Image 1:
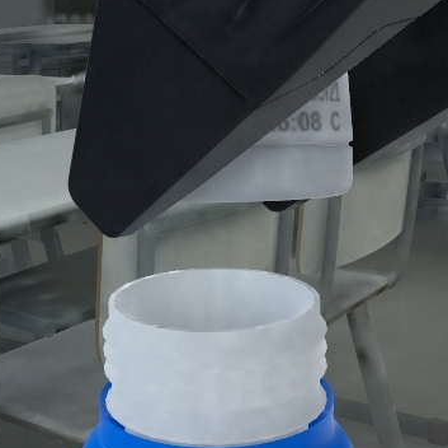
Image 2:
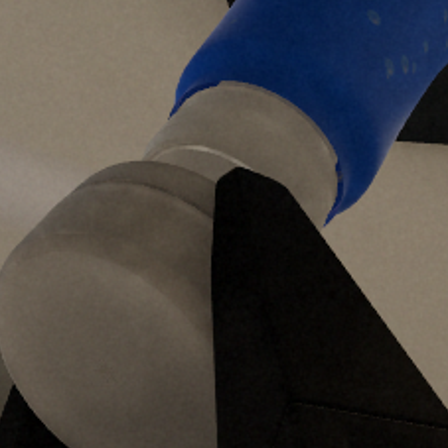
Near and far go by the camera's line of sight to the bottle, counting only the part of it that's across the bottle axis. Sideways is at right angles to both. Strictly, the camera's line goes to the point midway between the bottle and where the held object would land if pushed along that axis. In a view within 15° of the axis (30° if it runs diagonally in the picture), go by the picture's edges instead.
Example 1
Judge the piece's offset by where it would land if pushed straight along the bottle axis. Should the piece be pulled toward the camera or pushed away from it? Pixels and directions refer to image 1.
pulled
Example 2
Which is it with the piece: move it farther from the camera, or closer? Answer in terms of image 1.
Move it closer to the camera, 2.5 mm.
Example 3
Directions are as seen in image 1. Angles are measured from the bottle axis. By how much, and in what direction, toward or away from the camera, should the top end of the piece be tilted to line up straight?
9° toward the camera
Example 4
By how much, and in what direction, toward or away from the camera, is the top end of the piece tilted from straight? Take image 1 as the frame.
9° away from the camera
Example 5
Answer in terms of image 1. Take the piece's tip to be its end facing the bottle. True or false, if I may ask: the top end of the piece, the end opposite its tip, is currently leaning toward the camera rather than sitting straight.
False
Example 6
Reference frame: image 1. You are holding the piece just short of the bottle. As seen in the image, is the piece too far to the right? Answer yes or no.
Yes
